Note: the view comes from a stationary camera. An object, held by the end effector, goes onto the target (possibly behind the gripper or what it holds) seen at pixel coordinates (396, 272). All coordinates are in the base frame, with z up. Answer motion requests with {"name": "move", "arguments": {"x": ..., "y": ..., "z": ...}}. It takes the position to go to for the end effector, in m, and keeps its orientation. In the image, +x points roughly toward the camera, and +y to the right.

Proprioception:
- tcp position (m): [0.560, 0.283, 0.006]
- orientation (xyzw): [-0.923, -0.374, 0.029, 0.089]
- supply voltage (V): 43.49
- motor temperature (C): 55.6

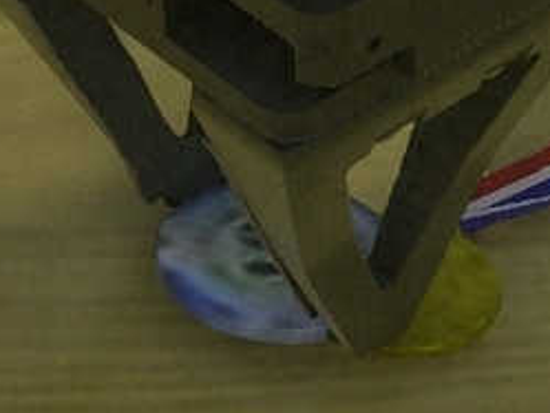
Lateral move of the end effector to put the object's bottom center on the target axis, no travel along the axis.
{"name": "move", "arguments": {"x": 0.556, "y": 0.302, "z": 0.006}}
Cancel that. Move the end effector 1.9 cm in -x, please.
{"name": "move", "arguments": {"x": 0.541, "y": 0.283, "z": 0.006}}
